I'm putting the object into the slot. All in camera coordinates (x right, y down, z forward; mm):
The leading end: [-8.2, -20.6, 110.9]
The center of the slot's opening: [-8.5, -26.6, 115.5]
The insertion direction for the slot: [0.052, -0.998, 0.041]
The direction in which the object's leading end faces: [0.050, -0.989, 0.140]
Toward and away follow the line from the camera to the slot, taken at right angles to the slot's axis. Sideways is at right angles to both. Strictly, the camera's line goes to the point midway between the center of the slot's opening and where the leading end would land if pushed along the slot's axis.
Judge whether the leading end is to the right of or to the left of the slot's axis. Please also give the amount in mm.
right, 0.3 mm
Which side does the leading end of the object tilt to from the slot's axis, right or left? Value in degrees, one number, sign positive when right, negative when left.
0
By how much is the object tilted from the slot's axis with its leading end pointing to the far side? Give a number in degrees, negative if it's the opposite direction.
6
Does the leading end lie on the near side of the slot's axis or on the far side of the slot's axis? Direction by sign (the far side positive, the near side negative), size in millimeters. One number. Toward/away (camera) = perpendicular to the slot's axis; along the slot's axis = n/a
-4.4
